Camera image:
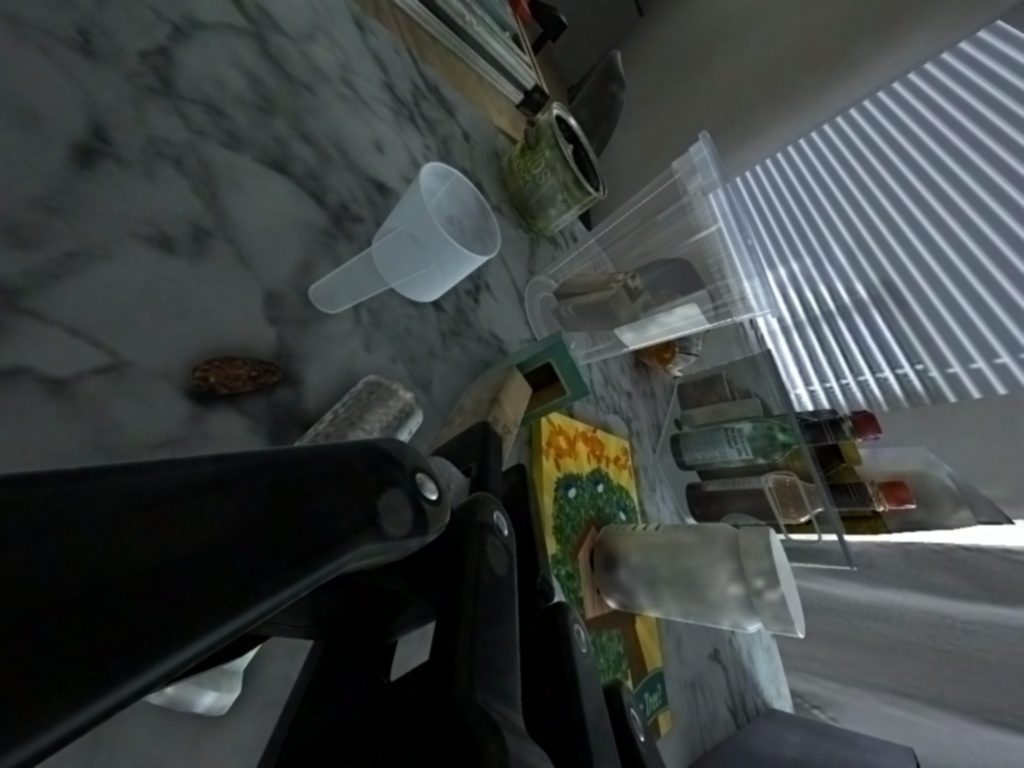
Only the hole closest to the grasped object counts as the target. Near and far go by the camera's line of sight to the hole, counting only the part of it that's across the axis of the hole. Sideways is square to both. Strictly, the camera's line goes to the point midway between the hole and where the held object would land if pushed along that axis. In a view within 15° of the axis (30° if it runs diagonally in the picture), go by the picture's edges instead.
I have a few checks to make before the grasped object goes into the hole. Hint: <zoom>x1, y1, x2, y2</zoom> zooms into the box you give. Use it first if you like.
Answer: <zoom>390, 280, 600, 490</zoom>
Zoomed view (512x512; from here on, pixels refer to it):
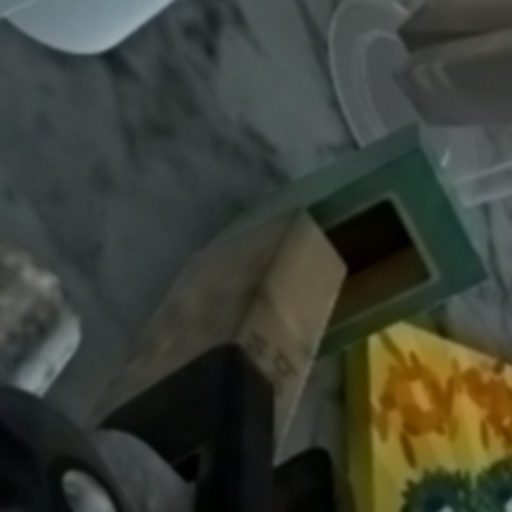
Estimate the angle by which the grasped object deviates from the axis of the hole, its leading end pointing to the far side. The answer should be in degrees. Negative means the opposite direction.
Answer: -22
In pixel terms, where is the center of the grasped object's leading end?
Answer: [268, 260]
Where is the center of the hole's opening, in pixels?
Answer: [344, 271]
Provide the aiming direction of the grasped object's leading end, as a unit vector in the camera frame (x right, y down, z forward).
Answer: [0.27, -0.57, 0.78]
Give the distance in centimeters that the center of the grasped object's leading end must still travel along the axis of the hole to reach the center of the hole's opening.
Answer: 0.86 cm
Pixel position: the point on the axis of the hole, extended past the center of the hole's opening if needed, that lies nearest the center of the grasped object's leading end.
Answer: [340, 285]
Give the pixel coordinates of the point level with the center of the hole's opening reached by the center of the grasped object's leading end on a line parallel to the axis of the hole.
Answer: [277, 247]
